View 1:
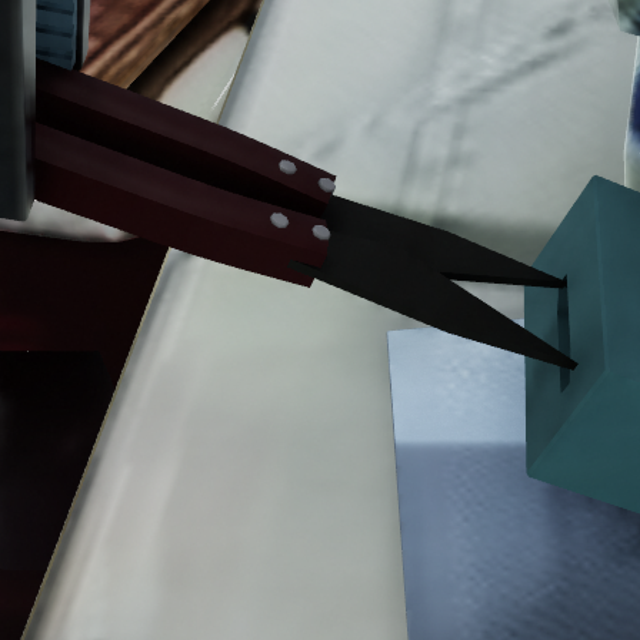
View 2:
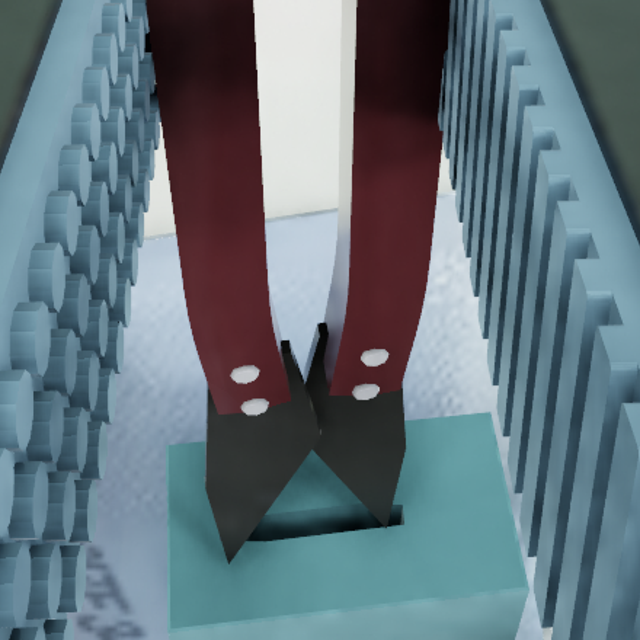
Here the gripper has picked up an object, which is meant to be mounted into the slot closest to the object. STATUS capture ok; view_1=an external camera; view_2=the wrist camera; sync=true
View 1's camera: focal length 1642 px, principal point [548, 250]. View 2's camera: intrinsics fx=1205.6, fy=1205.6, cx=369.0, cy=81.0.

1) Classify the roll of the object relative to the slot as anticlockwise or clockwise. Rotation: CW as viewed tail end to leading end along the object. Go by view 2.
Anticlockwise

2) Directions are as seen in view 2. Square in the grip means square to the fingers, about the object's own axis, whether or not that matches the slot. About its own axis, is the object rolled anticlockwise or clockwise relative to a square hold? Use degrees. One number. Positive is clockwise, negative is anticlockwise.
-11

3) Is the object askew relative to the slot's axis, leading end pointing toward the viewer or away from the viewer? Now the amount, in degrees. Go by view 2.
0°

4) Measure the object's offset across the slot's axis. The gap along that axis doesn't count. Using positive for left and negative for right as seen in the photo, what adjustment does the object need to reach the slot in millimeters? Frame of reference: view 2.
-1 mm

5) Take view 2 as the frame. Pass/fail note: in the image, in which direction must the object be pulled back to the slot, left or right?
Right

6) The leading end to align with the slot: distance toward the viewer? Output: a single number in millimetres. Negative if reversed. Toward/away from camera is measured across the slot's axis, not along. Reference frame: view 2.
-3

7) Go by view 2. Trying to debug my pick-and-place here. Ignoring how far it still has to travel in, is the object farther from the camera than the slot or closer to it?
Closer

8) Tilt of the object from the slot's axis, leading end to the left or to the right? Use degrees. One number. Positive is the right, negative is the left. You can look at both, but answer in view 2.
0
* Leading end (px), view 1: [570, 324]
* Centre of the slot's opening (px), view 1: [563, 332]
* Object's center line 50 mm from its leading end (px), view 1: [283, 220]
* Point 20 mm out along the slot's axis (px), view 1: [454, 292]
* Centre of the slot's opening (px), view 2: [312, 522]
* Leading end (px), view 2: [307, 540]
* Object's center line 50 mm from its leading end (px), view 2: [304, 336]
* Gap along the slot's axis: 0 mm
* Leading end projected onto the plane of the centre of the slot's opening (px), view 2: [307, 541]
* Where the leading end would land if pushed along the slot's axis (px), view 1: [571, 325]

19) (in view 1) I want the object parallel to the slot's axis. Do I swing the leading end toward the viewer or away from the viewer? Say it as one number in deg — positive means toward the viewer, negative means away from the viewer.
-1

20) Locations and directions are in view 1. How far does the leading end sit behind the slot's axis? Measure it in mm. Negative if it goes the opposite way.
-2
